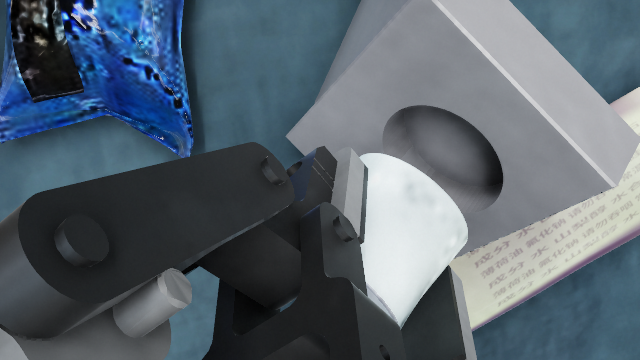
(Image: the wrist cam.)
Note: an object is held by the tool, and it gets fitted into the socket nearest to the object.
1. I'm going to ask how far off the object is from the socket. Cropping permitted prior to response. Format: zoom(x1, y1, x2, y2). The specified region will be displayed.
zoom(300, 30, 590, 320)
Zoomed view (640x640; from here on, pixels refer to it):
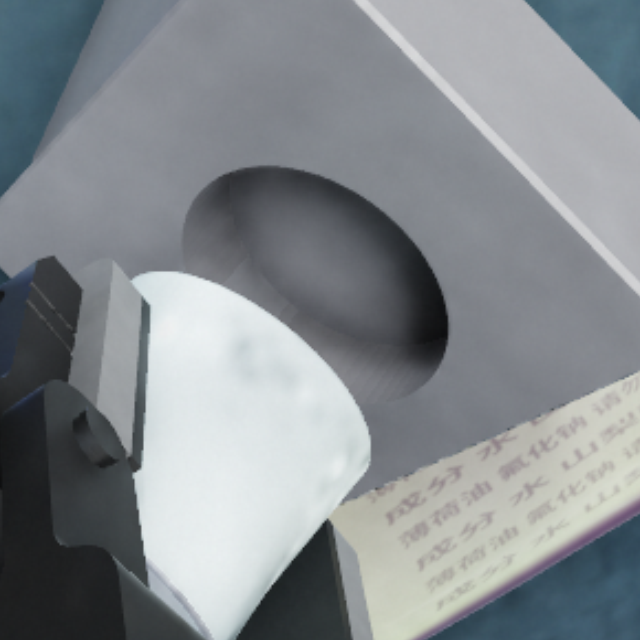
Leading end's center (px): (243, 378)
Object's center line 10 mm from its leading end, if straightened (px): (199, 433)
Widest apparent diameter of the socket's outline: 296 px
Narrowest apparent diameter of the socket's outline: 199 px

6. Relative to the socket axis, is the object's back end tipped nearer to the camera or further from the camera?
Further

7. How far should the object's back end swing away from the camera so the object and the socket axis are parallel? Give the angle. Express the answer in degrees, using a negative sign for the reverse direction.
-13
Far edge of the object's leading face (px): (207, 423)
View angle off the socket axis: 48 degrees

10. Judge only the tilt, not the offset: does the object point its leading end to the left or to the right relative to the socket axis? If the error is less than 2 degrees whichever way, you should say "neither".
neither
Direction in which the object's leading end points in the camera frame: [0.62, -0.69, 0.37]
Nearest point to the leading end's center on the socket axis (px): (239, 377)
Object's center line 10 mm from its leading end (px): (192, 440)
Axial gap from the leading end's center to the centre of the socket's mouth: 17.1 mm
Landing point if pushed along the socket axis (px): (311, 291)
